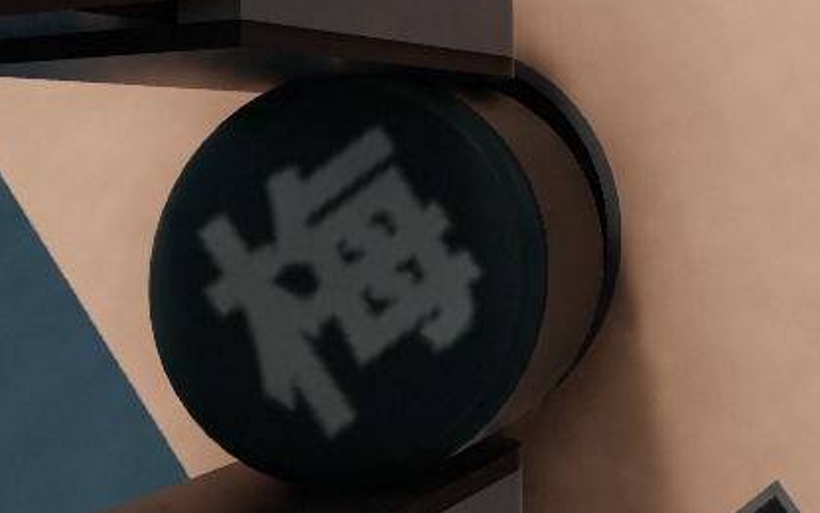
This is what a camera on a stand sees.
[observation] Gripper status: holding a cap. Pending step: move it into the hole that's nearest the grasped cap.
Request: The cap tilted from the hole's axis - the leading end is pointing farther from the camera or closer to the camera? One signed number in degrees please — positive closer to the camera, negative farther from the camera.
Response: -6

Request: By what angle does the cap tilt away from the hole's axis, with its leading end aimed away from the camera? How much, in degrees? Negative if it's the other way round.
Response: 6

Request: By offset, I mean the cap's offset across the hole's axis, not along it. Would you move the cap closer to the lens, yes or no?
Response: No

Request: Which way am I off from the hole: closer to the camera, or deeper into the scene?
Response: Closer to the camera.

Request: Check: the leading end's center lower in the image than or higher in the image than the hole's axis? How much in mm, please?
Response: 2 mm lower

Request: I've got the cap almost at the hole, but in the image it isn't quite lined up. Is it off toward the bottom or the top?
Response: bottom
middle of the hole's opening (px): (441, 235)
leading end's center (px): (426, 260)
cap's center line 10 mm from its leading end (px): (369, 271)

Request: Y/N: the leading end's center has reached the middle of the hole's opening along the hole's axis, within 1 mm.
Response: no
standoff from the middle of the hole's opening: 5 mm
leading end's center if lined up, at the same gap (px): (407, 242)
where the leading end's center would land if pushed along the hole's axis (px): (459, 252)
